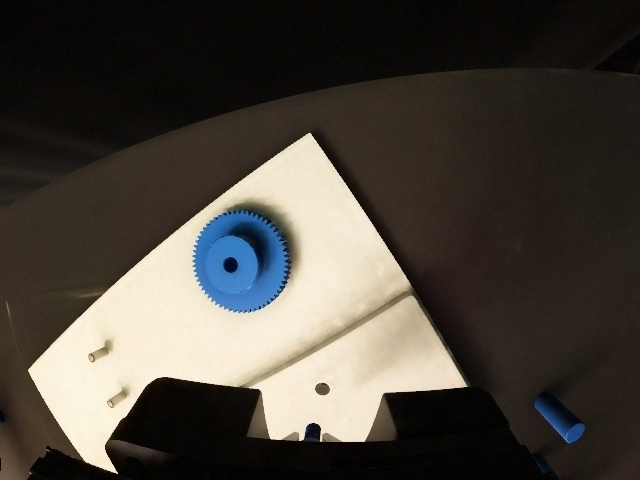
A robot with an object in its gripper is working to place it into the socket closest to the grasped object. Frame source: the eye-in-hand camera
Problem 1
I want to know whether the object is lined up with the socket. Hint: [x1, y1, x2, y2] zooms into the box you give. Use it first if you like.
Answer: [270, 360, 390, 480]
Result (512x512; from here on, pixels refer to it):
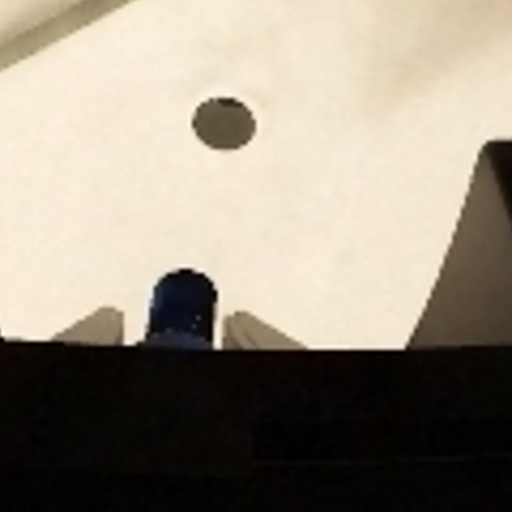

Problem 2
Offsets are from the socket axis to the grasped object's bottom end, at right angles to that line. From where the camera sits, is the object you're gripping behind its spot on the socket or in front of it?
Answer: Behind

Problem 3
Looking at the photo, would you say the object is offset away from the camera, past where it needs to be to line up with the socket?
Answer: Yes

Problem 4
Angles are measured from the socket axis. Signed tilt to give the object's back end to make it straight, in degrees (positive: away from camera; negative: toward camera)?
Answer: +8°

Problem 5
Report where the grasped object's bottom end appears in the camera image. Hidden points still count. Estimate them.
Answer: (185, 294)

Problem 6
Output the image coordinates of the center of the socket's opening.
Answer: (224, 124)

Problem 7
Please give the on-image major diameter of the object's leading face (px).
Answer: 65 px

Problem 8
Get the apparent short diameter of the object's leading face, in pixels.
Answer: 53 px

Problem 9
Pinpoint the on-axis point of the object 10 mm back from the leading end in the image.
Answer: (180, 331)

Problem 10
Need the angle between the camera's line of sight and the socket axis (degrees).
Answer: 29°

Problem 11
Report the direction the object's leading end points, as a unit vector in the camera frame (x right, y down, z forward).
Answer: [0.04, 0.08, 1.00]

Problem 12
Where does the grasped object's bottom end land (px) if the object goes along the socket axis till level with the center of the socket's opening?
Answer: (212, 183)
